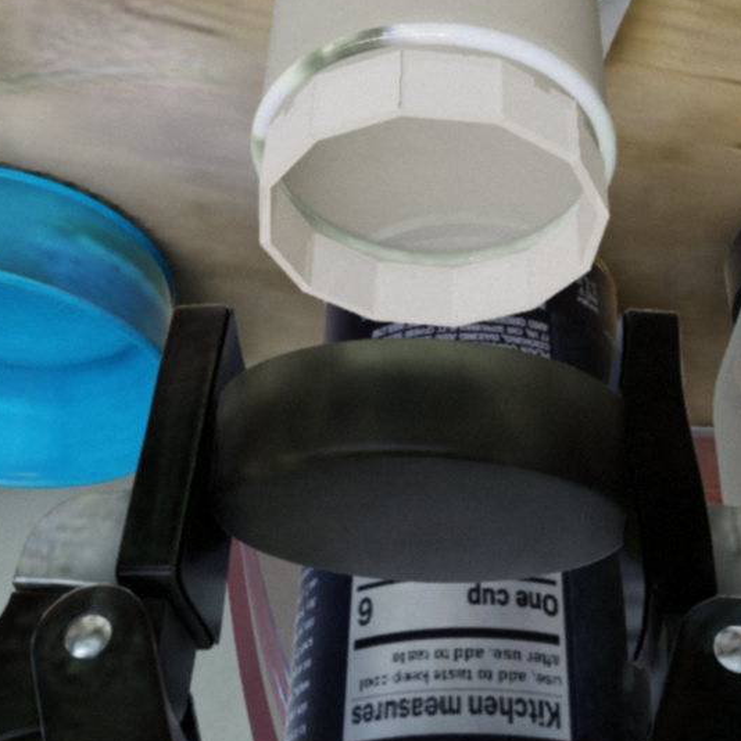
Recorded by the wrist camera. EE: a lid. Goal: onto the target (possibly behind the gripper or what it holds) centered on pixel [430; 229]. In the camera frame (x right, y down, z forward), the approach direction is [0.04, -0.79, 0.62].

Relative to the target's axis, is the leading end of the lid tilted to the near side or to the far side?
near side

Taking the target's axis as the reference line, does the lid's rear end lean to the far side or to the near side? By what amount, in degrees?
far side, 7 degrees

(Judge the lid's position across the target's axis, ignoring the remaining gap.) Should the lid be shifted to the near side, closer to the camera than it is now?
Yes

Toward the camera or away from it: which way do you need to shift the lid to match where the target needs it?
Toward

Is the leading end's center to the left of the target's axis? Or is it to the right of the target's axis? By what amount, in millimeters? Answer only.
left, 0.3 mm
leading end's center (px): (423, 423)
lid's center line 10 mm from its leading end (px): (421, 502)
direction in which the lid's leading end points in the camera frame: [0.03, -0.86, 0.52]
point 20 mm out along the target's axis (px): (427, 364)
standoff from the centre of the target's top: 21.5 mm
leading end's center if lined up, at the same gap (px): (426, 375)
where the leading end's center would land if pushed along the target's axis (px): (427, 282)
